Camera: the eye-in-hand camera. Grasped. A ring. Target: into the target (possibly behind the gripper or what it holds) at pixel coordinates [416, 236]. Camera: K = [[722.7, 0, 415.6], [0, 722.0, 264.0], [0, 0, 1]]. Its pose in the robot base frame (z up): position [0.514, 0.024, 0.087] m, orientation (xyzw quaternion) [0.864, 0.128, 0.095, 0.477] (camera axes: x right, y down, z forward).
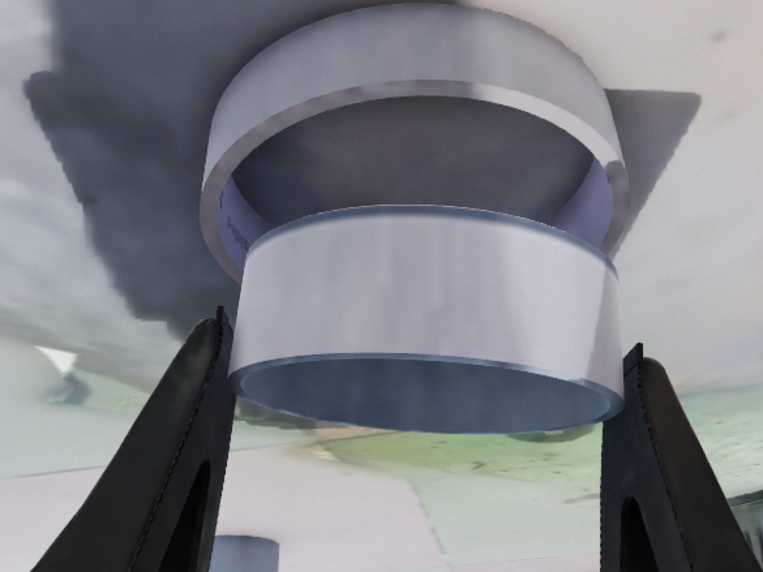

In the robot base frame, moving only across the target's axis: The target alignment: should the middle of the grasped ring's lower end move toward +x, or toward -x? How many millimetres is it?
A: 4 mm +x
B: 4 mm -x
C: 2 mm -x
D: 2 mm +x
C
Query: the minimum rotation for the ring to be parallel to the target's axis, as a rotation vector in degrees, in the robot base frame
[-12, 2, 0]
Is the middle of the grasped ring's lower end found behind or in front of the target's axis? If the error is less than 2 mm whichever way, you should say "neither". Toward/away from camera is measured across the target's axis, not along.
neither
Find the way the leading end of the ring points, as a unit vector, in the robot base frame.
[0.04, 0.20, -0.98]
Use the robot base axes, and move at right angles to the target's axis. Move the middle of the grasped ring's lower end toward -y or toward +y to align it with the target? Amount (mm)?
1 mm -y
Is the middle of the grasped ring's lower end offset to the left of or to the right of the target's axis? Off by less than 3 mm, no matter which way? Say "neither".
neither
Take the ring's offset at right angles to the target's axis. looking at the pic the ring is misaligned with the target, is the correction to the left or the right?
to the left
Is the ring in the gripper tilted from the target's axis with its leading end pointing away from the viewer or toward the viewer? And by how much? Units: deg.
10.2 degrees toward
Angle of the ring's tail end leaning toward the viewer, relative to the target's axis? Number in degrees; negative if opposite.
-10.2
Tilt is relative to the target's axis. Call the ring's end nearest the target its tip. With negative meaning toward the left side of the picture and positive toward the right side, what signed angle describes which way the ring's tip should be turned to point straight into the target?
-6.3°
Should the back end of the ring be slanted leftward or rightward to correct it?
It should be slanted rightward.
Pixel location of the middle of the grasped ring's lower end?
(430, 284)
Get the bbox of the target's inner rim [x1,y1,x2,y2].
[217, 97, 611, 325]
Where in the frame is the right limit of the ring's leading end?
(614, 292)
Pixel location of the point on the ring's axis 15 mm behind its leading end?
(425, 372)
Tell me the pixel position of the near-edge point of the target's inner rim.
(406, 95)
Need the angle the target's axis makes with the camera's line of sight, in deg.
56.0
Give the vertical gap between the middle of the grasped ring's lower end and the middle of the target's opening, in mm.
10
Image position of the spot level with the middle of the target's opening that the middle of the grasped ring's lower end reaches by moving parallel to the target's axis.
(427, 234)
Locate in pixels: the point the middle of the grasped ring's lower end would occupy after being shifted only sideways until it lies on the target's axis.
(418, 286)
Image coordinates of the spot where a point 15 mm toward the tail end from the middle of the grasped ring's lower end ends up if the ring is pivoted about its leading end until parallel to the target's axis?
(435, 367)
